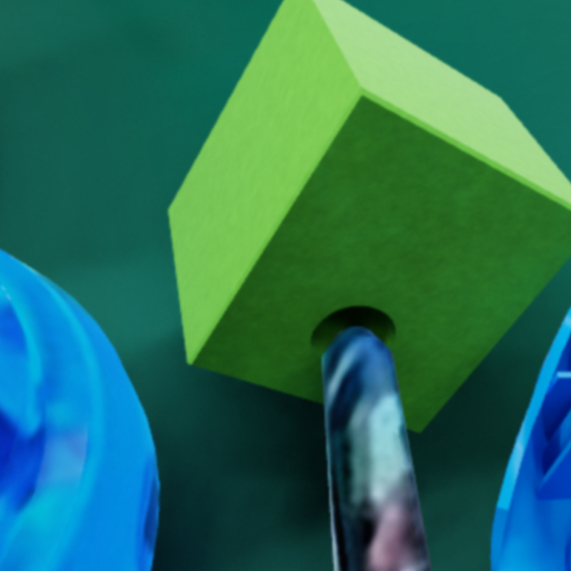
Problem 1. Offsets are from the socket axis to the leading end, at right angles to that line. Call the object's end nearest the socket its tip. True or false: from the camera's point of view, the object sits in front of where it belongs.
True

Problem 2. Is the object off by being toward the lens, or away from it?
Toward the lens, 1.9 mm.

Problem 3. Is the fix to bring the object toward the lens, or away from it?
Away from the lens, 1.9 mm.

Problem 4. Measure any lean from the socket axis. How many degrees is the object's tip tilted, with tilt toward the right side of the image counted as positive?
9°
